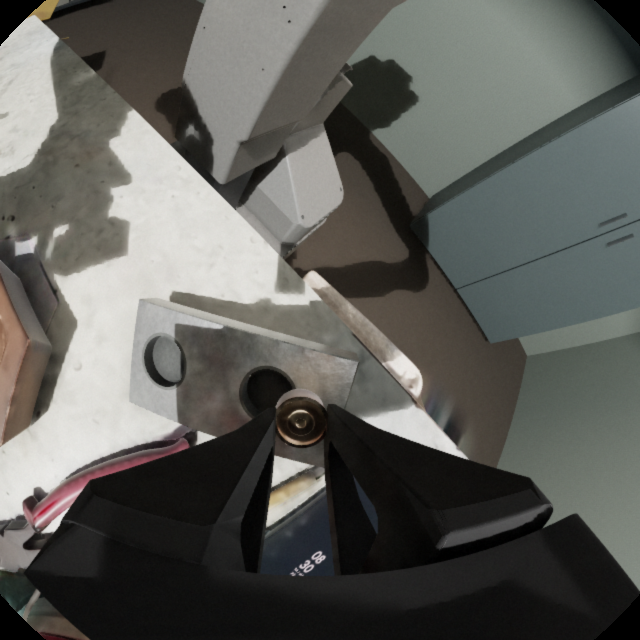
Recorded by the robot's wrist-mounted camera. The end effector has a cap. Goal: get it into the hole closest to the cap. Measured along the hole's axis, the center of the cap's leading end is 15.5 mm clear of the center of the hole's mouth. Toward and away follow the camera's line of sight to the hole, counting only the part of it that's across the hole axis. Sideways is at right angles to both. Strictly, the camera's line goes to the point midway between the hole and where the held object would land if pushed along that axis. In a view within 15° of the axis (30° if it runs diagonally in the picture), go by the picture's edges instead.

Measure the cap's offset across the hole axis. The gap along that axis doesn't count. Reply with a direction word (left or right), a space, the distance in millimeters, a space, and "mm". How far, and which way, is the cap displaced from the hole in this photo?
right 15 mm
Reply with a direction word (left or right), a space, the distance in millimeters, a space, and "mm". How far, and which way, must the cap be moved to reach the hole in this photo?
left 15 mm
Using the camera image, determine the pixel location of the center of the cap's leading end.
(300, 413)
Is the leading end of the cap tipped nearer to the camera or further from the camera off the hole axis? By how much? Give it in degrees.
3° further
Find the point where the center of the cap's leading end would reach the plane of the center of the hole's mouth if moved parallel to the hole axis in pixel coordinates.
(303, 398)
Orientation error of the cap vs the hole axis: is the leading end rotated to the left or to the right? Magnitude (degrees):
4° left
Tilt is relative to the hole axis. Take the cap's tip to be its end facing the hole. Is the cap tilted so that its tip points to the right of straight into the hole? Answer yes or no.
no
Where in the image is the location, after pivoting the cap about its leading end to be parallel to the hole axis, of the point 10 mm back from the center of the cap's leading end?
(297, 424)
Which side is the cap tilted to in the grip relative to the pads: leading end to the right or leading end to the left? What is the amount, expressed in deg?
1° right
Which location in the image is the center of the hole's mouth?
(267, 396)
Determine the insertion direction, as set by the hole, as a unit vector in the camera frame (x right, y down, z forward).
[0.03, -0.10, 0.99]
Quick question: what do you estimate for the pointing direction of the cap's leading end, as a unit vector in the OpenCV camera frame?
[-0.06, -0.08, 1.00]
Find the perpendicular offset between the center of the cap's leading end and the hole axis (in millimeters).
16
